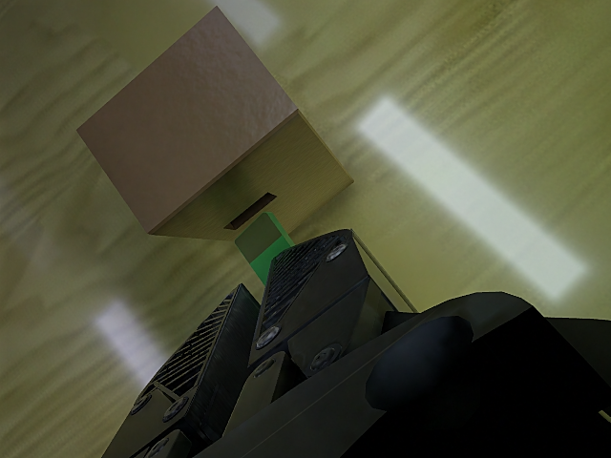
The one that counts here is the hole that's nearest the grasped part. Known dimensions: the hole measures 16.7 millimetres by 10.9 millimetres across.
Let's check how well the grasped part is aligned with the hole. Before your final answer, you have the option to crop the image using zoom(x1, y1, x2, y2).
zoom(190, 150, 320, 280)
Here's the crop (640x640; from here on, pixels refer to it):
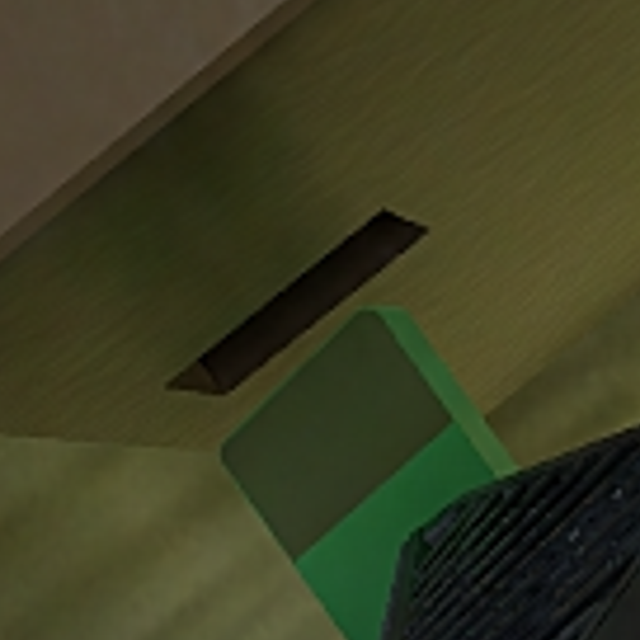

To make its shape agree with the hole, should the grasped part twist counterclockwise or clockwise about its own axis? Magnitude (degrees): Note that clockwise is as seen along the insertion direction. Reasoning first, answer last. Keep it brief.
Across its leading end, its midline runs from [224, 419] to [384, 299]
Matched to the hole, that would run from [224, 419] to [385, 299]
So it's rolled about 1° counterclockwise
Final answer: 1° clockwise

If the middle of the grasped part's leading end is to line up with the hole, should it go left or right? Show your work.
Leading end at [304, 359], hole at [300, 306]
Gap along the axis ≈ 2.8 mm
Pushed straight in, it lands at [276, 322]
Its miss has a component of 28.3 px left
Scale that way ≈ 16.82 px/mm
Offset = 28.3 / 16.82 = 1.7 mm
Final answer: Right

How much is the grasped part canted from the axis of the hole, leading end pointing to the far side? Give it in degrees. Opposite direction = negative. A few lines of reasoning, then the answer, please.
Leading end at [304, 359]
10 mm back along its center line: [401, 496]
If it were straight, that would be at [402, 493]
The difference has a component of 3.2 px to the far side
At about 2.9 px/mm, that's 3.2 / 2.9 = 1.1 mm
Its tail end leans asin(1.1 / 10) = 6° that way, so its leading end points to the near side
Final answer: -6

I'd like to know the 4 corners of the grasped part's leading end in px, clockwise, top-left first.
[207, 422], [371, 299], [398, 298], [241, 415]

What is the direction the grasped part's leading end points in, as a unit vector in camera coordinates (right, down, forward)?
[-0.58, -0.81, 0.06]

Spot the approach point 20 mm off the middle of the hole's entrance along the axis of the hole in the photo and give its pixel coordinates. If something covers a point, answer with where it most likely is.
[497, 574]

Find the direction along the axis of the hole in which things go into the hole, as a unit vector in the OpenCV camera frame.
[-0.59, -0.79, 0.16]
